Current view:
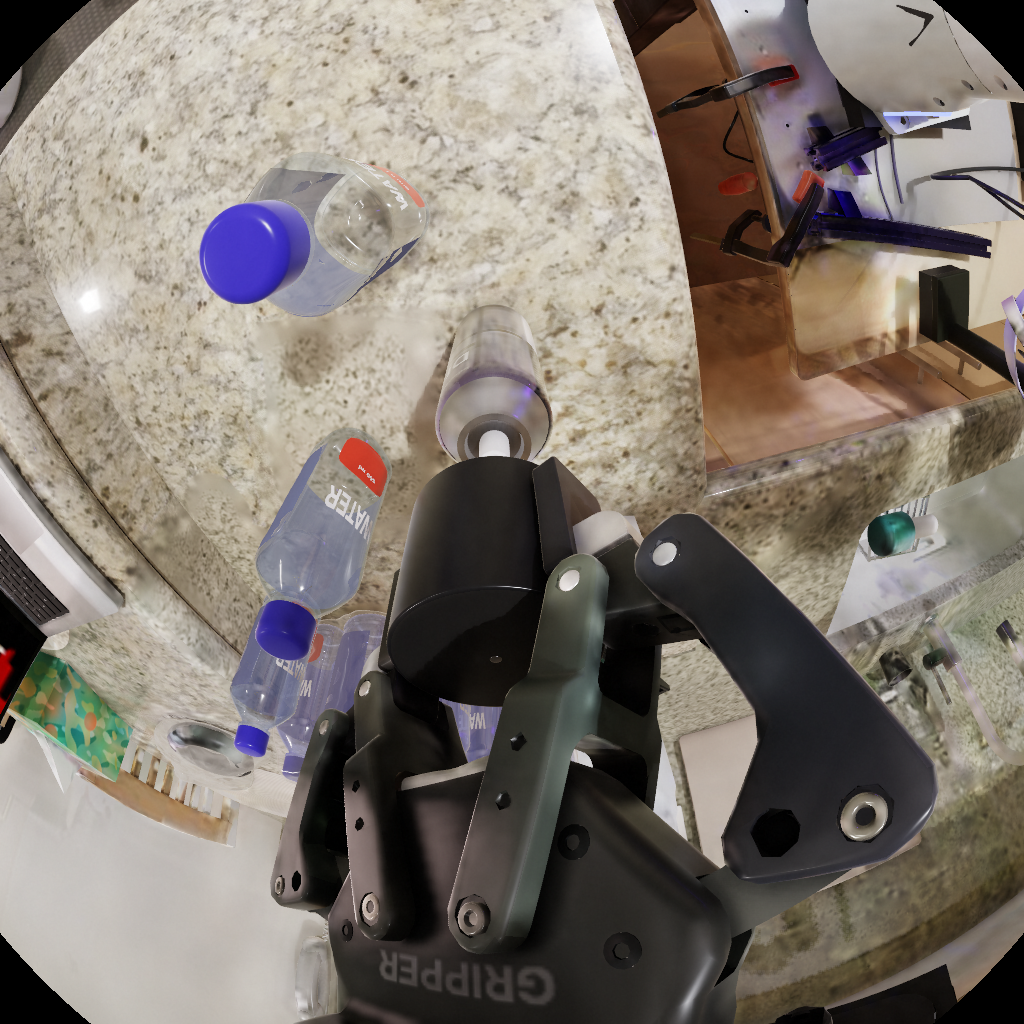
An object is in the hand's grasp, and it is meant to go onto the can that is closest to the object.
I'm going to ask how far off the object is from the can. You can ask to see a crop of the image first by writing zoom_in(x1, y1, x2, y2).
zoom_in(360, 420, 610, 670)
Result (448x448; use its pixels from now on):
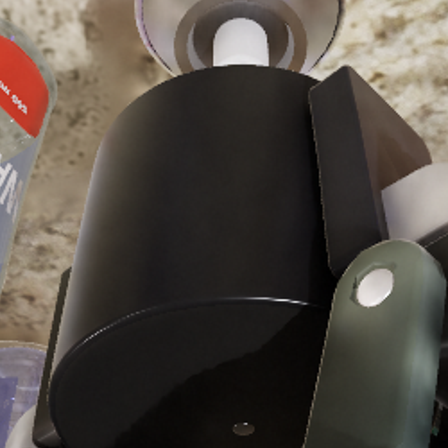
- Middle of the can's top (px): (240, 82)
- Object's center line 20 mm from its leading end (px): (243, 277)
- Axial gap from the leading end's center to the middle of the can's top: 38.2 mm
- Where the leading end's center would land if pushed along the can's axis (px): (241, 71)
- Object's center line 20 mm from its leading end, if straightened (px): (244, 277)
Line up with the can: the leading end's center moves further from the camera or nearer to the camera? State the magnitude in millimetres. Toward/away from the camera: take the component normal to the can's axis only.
2.6 mm further
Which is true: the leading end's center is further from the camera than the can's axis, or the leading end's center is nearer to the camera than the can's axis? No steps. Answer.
Nearer
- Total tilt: 0.6 degrees
